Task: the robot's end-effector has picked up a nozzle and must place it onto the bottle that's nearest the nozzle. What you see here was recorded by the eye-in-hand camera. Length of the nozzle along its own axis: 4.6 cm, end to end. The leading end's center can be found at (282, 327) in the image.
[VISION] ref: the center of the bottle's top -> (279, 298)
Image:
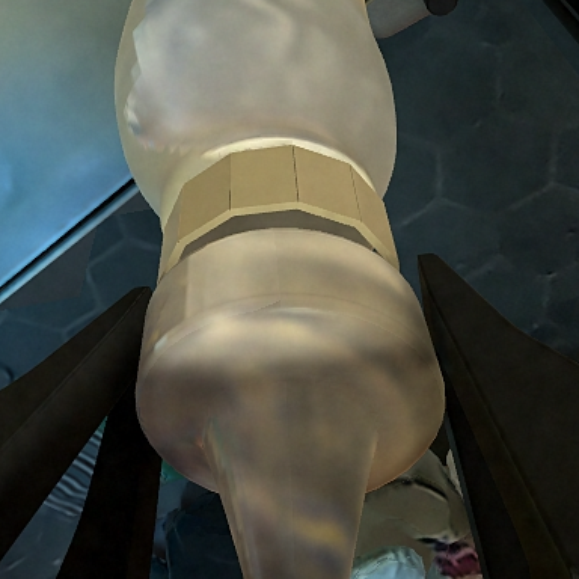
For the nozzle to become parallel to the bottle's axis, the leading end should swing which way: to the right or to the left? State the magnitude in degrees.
Left, 3°
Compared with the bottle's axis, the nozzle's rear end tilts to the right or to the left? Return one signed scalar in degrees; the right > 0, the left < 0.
-3
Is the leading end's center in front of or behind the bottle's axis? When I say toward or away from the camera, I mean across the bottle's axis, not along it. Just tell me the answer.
Behind
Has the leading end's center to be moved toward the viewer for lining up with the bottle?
Yes
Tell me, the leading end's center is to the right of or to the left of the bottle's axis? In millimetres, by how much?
0 mm
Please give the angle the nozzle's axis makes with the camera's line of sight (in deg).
48°
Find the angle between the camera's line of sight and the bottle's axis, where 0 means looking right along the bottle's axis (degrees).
46°
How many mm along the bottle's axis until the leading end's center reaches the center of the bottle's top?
2 mm
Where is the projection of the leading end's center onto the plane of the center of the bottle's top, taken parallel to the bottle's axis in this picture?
(281, 315)
